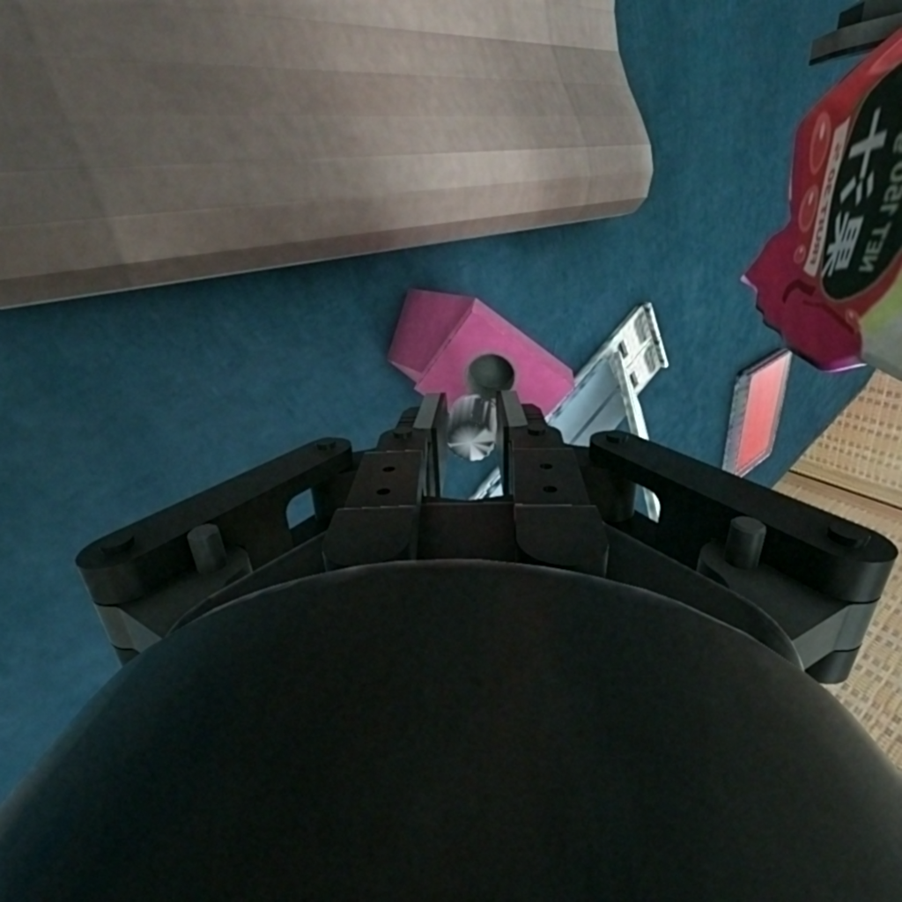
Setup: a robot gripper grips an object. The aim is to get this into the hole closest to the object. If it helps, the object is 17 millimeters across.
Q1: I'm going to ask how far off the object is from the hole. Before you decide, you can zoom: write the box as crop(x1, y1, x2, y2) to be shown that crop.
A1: crop(420, 310, 570, 460)
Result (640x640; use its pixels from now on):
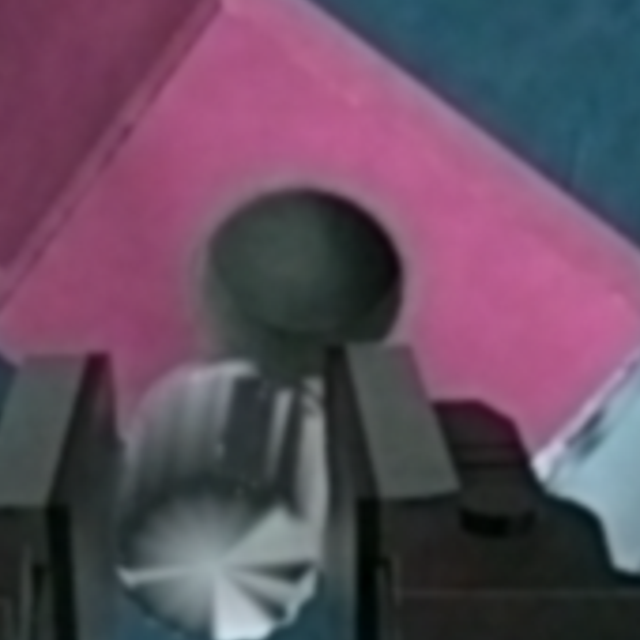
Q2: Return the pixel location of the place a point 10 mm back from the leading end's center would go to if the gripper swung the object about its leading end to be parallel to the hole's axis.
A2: (221, 508)
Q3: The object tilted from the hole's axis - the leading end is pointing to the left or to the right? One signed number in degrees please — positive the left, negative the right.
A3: 1
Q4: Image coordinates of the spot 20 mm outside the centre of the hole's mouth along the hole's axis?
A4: (285, 381)
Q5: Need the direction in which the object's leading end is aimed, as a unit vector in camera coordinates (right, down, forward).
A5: [0.12, -0.56, 0.82]
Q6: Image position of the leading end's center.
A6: (232, 447)
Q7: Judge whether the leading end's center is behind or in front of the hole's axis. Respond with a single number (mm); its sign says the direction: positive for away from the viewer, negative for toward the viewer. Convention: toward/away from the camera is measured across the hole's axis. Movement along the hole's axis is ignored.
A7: 3
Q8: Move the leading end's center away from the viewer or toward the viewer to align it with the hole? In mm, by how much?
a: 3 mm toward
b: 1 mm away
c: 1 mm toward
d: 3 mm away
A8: a
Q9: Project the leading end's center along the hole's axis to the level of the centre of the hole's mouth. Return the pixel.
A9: (260, 305)
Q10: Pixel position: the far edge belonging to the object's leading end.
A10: (218, 533)
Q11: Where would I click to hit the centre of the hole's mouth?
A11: (300, 286)
